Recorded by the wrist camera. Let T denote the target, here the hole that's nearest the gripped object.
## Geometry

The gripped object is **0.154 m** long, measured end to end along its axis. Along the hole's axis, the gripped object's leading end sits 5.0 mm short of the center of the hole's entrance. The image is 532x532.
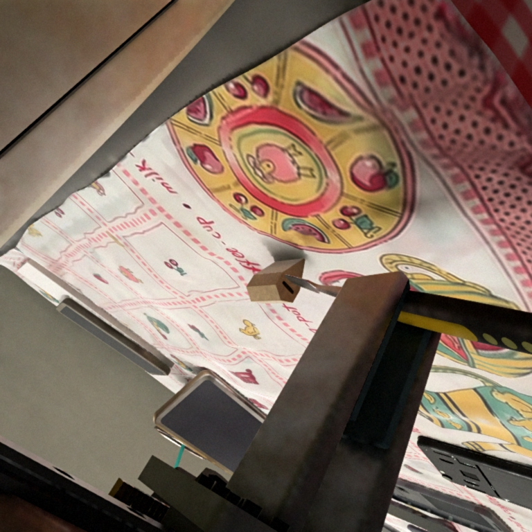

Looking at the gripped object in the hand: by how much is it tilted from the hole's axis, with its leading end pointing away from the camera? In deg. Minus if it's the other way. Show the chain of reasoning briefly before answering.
Leading end at (287, 279)
50 mm back along its center line: (355, 293)
If it were straight, that would be at (378, 271)
The difference has a component of 20.4 px toward the camera
At about 1.78 px/mm, that's 20.4 / 1.78 = 11.5 mm
Its back end leans asin(11.5 / 50) = 13° that way, so its leading end points away from the camera
Answer: 13
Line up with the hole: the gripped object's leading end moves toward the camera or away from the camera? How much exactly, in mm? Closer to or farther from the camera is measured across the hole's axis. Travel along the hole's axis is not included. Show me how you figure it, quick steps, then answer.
Leading end at (287, 279), hole at (288, 287)
Gap along the axis ≈ 5.0 mm
Pushed straight in, it lands at (280, 279)
Its miss has a component of 6.9 px toward the camera
Scale that way ≈ 1.62 px/mm
Offset = 6.9 / 1.62 = 4.3 mm
Answer: 4.3 mm away
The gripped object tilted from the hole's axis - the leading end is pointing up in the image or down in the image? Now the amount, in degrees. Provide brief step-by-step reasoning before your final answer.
Leading end at (287, 279)
50 mm back along its center line: (355, 293)
If it were straight, that would be at (378, 271)
The difference has a component of 19.7 px down in the image
At about 2.79 px/mm, that's 19.7 / 2.79 = 7.1 mm
Its back end leans asin(7.1 / 50) = 8° that way, so its leading end points up in the image
Answer: 8° up
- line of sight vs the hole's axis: 42°
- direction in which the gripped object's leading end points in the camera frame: [-0.43, -0.07, 0.90]
